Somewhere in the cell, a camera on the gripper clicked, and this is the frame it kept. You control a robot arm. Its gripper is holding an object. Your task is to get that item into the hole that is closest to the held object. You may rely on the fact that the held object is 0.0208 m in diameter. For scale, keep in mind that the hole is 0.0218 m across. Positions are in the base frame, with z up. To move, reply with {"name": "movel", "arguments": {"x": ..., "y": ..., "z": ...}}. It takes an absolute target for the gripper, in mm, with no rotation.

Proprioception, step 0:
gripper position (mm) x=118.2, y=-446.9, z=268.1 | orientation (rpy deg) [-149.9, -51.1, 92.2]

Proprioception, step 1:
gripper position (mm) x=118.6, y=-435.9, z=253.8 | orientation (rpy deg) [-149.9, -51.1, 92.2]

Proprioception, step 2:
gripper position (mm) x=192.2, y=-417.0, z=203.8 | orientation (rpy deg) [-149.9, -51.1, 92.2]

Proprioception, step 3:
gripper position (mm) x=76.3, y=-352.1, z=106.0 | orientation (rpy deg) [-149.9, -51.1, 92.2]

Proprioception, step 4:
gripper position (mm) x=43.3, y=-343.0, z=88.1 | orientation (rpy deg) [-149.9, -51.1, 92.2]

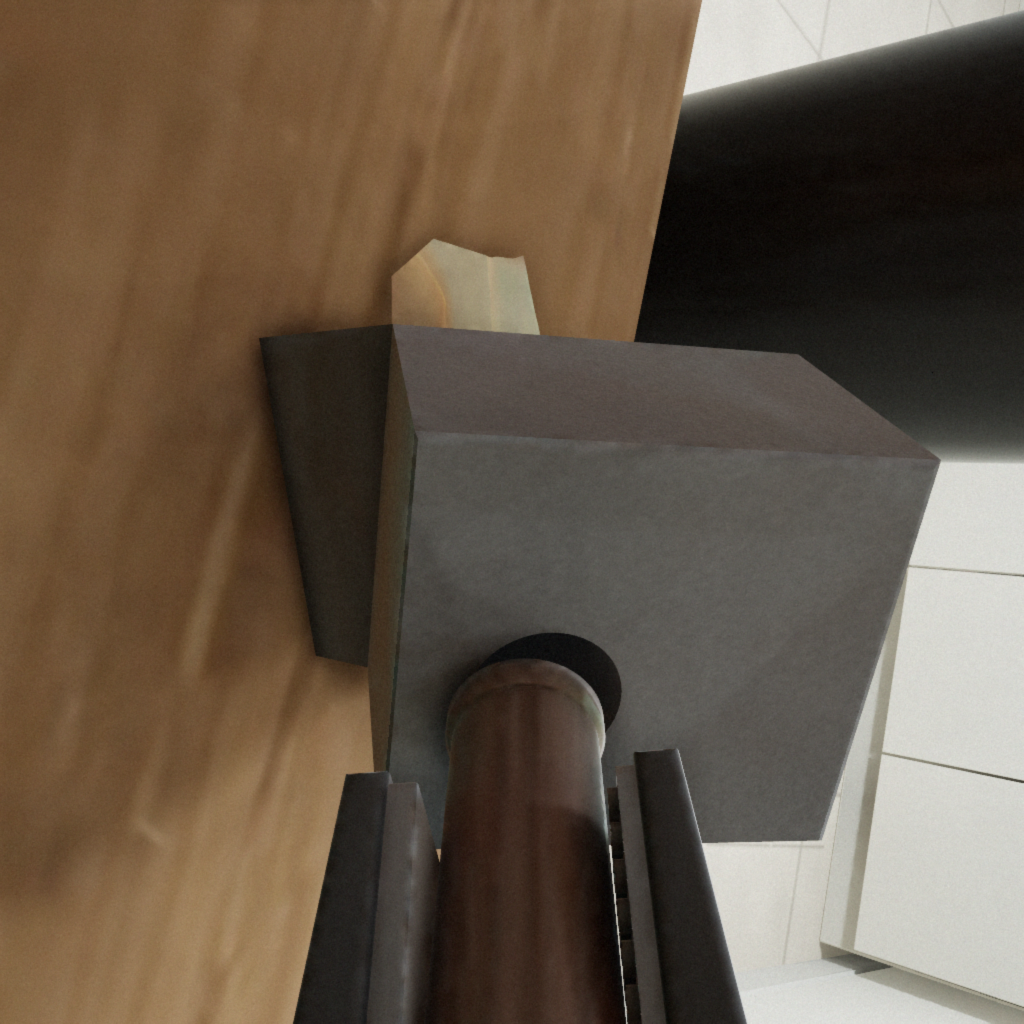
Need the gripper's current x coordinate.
43.3
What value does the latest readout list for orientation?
[-149.9, -51.1, 92.2]
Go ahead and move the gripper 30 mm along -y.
{"name": "movel", "arguments": {"x": 43.3, "y": -373.0, "z": 88.1}}
